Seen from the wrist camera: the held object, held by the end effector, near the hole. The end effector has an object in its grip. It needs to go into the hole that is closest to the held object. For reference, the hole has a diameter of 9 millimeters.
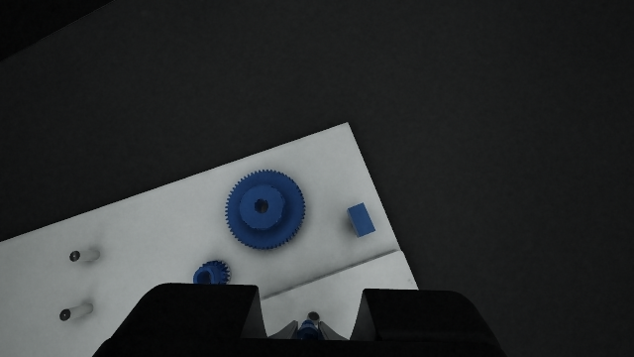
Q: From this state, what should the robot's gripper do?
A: Swing the object's tail end 4 degrees left and 3 degrees down in the image, pivoting on its leading end. Move the object 2.1 mm right. Then slide it straight in.
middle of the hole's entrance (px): (313, 319)
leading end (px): (307, 326)
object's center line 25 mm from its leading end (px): (307, 338)
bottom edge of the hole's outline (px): (313, 326)

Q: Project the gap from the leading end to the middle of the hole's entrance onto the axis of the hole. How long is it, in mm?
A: Hard to tell from nearly end-on: probably 4 to 25 mm. A look from the side would help.
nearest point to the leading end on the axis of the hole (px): (311, 326)
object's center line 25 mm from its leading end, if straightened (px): (303, 340)
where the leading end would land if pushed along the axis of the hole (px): (309, 319)
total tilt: 5 degrees
